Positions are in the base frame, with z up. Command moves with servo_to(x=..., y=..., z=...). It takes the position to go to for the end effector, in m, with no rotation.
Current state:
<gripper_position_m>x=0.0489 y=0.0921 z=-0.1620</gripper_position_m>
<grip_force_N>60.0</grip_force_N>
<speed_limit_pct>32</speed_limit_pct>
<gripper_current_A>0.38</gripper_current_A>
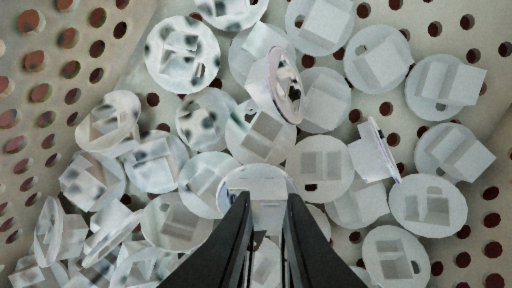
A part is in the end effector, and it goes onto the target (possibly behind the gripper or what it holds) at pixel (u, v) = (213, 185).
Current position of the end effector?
x=0.0489 y=0.0921 z=-0.1620
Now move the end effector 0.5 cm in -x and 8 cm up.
servo_to(x=0.0439, y=0.0921, z=-0.0820)
